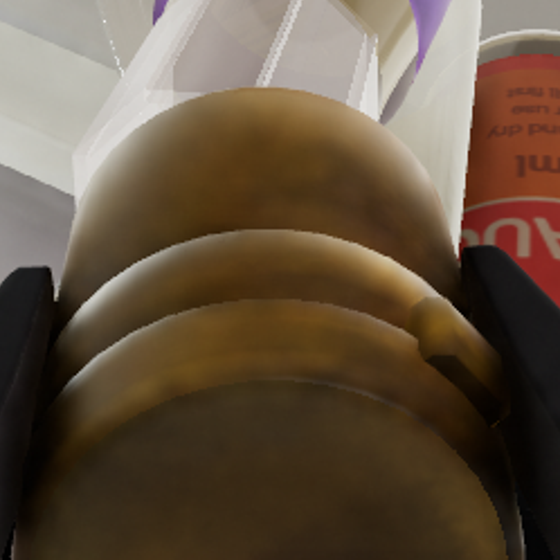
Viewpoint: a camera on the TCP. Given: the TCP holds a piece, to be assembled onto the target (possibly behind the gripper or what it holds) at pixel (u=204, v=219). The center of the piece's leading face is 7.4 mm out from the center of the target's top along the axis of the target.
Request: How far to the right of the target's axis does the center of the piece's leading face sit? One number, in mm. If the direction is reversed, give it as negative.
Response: 5.9

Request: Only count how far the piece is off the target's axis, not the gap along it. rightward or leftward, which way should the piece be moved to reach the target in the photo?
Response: leftward

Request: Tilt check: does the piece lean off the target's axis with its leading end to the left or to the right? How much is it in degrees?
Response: left, 13°

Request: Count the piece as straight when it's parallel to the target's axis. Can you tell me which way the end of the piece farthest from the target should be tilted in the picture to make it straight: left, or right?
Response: Left

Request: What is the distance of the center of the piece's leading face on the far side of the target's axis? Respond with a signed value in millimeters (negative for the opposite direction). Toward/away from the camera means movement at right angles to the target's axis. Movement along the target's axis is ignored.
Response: -4.7
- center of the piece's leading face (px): (259, 253)
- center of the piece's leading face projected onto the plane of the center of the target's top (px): (276, 204)
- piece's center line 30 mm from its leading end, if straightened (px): (165, 532)
